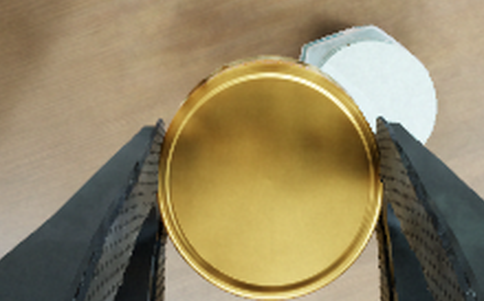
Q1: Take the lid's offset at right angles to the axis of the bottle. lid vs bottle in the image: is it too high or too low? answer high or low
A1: low
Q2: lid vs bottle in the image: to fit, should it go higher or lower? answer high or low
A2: high
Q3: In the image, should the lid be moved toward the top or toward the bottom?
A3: Top
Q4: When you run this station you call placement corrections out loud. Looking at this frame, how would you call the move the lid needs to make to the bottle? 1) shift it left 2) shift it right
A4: 2
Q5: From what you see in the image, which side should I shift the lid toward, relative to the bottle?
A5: The right
